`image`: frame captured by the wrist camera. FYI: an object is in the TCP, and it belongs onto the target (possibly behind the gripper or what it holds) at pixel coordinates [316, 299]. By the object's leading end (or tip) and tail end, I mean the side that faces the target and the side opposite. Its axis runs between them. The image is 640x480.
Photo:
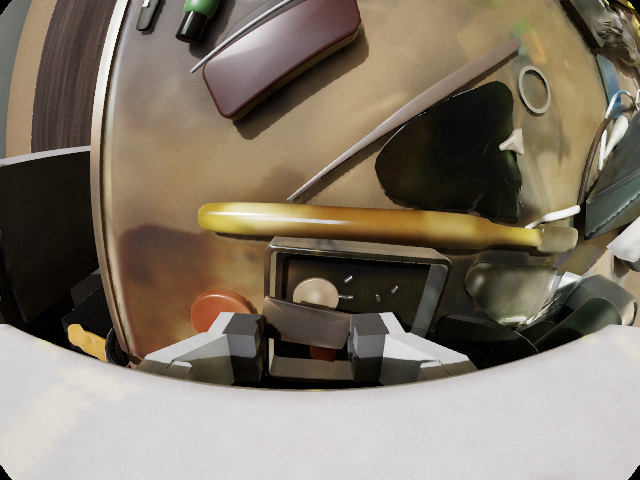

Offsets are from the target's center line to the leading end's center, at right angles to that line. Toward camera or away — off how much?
5.7 mm toward the camera.
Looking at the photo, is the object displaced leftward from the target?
Yes
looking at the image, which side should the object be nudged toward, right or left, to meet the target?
right
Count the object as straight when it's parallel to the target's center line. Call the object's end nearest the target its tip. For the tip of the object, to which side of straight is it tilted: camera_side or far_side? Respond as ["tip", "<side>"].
["tip", "far_side"]
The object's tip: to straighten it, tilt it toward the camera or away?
Toward, by 3.3°.
